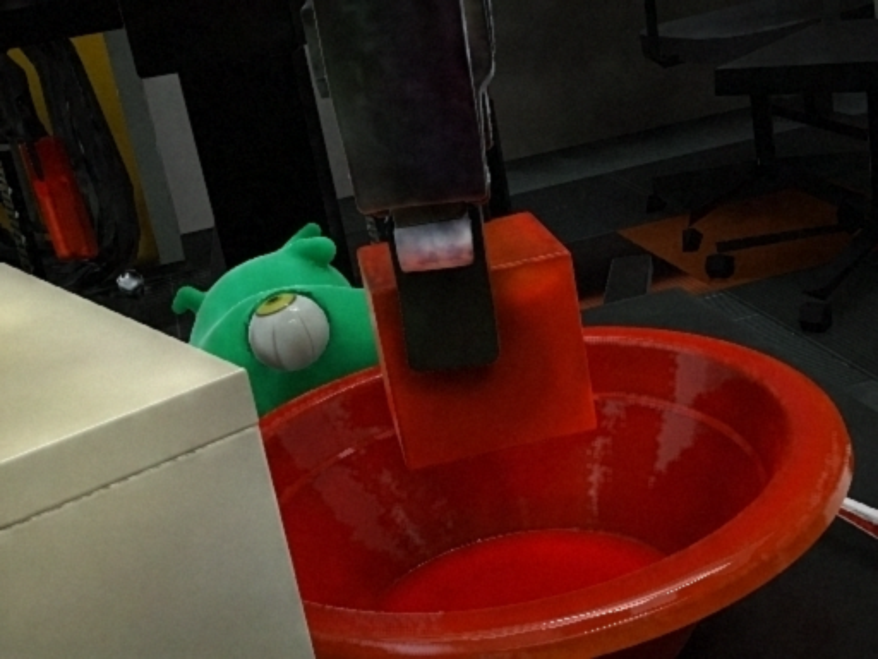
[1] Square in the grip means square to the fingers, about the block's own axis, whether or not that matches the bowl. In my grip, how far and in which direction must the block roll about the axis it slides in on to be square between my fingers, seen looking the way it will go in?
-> 11° clockwise

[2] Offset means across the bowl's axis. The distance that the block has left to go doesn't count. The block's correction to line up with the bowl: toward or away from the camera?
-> Toward

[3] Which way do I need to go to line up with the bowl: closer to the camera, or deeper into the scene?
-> Closer to the camera.
